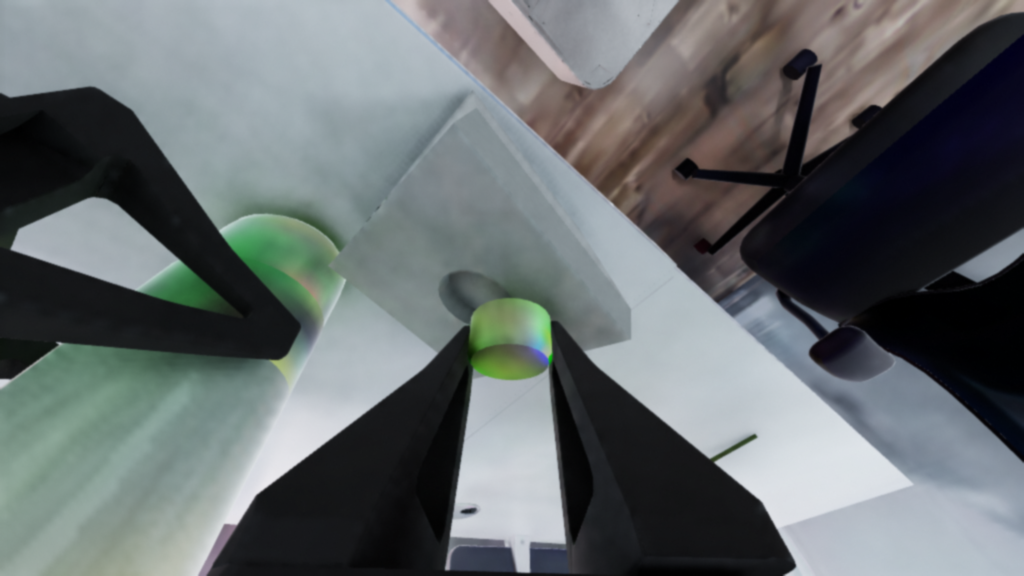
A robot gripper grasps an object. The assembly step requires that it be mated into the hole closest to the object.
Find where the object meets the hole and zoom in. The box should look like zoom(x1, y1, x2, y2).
zoom(350, 150, 670, 470)
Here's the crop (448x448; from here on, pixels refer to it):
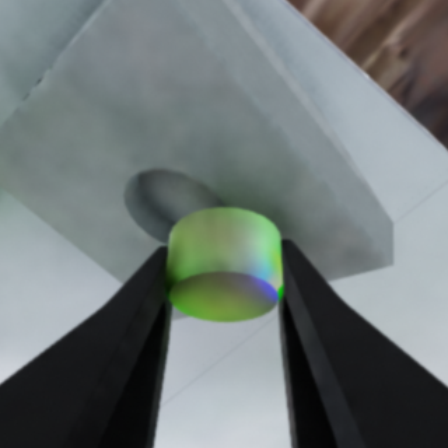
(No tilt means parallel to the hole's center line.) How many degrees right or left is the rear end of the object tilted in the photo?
16° right.
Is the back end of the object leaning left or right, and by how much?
Right, 16°
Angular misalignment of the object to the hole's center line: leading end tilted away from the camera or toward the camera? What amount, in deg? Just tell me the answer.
Toward, 1°
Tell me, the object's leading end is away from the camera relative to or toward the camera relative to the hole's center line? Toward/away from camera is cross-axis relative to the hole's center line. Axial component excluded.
Toward
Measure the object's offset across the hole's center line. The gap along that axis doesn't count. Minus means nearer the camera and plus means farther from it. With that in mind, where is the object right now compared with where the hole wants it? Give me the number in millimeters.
-8.9 mm
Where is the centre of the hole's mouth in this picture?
(176,213)
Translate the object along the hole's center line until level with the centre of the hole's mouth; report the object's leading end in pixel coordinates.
(234,217)
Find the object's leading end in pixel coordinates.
(225,242)
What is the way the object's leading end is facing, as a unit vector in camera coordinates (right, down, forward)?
[0.02, -0.76, 0.65]
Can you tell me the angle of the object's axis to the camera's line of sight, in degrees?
56°
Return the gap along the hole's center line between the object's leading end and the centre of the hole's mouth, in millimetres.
9.5 mm
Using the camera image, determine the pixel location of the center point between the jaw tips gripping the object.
(225,259)
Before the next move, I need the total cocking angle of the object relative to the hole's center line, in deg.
16°
